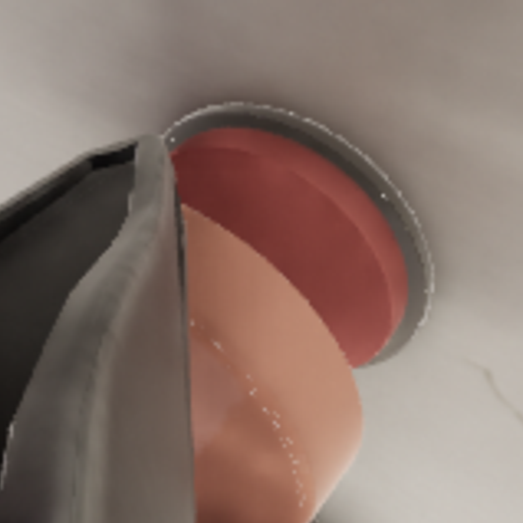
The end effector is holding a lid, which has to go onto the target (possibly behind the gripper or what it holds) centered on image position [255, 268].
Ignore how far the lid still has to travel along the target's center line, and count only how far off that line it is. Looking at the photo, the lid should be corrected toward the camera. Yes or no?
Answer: No
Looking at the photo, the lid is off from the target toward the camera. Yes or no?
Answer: Yes
